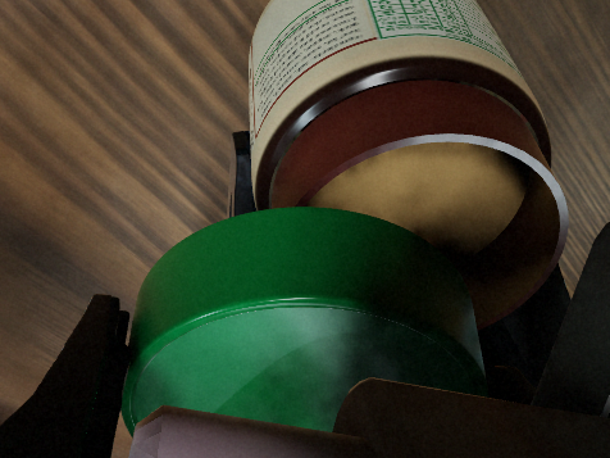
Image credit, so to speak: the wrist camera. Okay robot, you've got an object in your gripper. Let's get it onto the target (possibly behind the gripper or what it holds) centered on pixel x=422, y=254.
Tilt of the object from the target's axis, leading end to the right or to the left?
Right
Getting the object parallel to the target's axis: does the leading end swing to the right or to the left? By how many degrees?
Left, 5 deg
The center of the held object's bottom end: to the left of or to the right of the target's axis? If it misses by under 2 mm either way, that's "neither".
Left
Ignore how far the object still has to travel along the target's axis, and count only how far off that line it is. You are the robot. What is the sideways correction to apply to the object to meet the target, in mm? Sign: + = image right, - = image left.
+26 mm
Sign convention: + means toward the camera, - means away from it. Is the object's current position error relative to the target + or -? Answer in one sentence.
The error is -.
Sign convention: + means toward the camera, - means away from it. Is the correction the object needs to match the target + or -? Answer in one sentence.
The correction is +.
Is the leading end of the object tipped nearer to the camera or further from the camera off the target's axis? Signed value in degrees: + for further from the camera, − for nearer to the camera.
0
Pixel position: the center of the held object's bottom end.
(302,331)
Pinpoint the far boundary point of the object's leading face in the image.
(329,422)
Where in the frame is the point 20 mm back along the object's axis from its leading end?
(303,417)
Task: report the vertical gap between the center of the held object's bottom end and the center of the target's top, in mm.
10 mm
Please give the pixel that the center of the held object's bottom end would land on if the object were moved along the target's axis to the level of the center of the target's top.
(299,296)
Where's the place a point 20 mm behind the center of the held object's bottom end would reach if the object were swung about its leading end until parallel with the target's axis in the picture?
(312,416)
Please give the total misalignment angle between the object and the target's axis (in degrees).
5 deg
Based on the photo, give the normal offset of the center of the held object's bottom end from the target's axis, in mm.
27 mm
